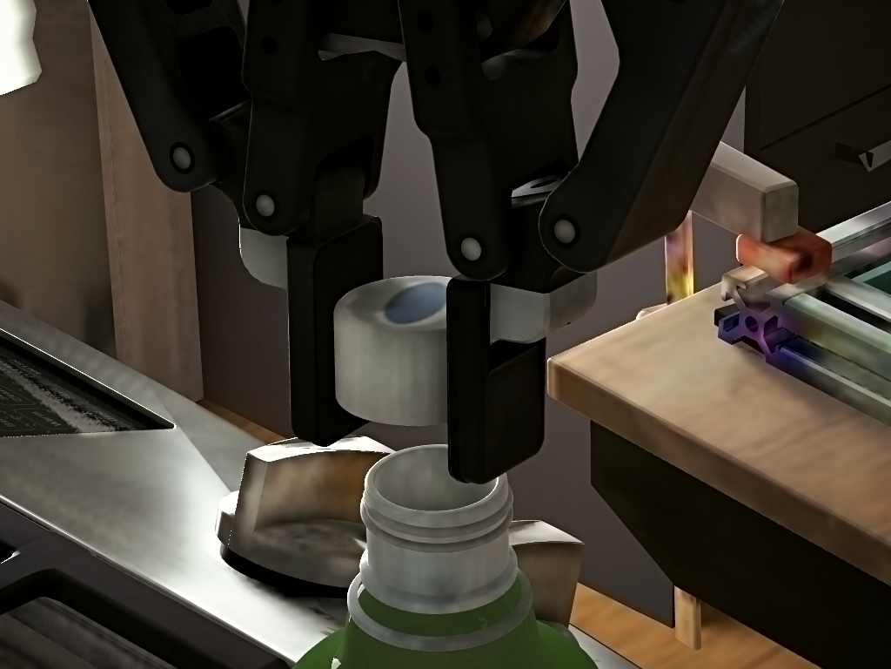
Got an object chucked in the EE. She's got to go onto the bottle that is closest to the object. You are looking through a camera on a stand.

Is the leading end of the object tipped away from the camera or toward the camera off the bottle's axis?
Toward
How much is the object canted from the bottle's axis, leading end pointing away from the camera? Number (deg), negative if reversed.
-7
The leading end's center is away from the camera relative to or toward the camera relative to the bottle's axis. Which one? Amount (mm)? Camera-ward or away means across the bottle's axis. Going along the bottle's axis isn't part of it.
Toward, 0.5 mm
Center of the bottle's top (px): (435, 478)
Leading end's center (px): (420, 392)
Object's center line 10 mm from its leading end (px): (418, 340)
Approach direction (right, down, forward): [0.02, 0.88, 0.47]
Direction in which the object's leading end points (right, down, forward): [0.03, 0.93, 0.37]
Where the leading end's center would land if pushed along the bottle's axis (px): (422, 480)
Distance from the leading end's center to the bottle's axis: 2.4 mm
